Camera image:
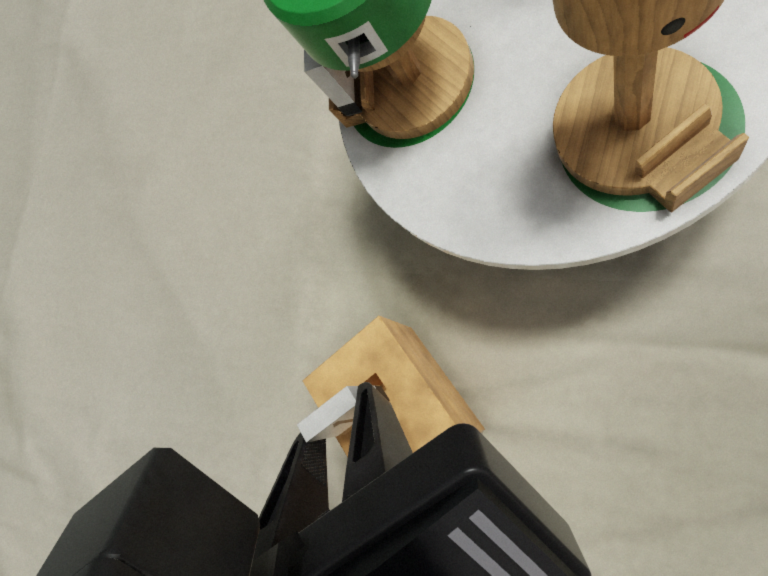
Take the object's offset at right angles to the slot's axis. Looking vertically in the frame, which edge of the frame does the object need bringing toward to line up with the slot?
The top edge
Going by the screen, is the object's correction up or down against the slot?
The correction is up on the screen.
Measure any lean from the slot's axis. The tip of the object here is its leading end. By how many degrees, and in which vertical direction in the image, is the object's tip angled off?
2° up
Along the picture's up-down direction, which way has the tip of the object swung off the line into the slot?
Upward
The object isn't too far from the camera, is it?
No, it isn't.
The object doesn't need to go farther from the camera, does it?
Yes, it does.
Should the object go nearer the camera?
No
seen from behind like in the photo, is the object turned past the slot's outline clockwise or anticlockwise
clockwise
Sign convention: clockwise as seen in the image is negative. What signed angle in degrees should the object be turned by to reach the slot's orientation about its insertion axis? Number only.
2
